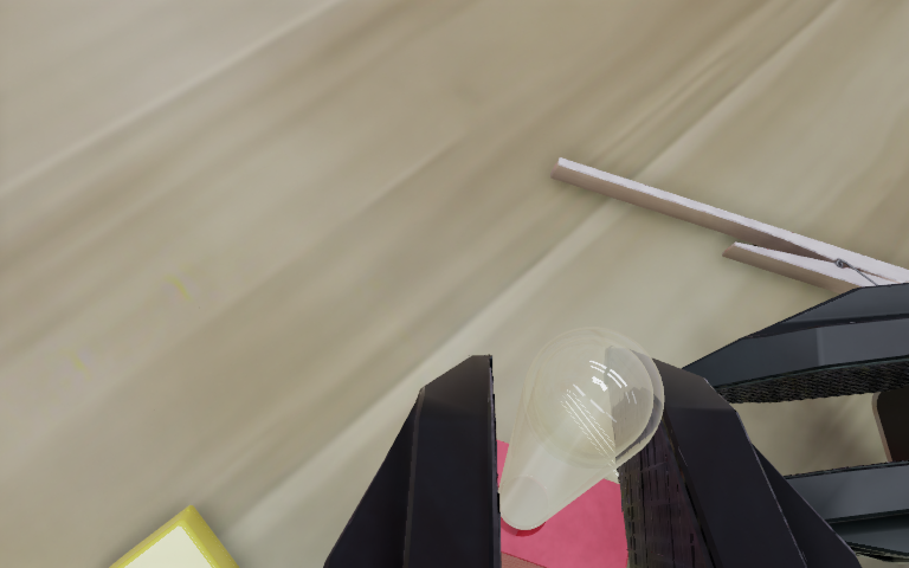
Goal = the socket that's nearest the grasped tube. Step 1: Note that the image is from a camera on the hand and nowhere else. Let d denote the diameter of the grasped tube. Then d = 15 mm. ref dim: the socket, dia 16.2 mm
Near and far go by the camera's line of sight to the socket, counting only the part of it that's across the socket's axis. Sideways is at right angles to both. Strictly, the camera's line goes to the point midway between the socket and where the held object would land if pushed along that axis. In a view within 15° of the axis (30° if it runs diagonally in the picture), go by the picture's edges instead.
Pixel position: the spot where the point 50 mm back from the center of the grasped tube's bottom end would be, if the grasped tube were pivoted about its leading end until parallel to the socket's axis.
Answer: [589, 467]
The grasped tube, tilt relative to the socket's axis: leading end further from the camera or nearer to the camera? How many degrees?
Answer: Further, 14 deg
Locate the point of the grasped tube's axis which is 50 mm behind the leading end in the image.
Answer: [535, 484]
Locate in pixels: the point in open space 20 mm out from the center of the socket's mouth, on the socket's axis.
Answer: [542, 495]
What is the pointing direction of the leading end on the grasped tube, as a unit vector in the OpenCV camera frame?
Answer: [0.04, 0.33, 0.94]
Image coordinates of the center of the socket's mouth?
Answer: [520, 505]
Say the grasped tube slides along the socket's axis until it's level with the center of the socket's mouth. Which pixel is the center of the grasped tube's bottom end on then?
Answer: [519, 503]
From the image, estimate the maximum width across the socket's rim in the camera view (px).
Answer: 61 px
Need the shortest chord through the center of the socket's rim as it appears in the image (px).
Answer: 56 px
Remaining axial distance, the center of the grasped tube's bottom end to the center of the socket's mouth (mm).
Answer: 4.4 mm
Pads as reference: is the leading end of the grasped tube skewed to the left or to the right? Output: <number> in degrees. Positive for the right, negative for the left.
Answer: +1
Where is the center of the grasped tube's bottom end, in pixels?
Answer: [524, 501]
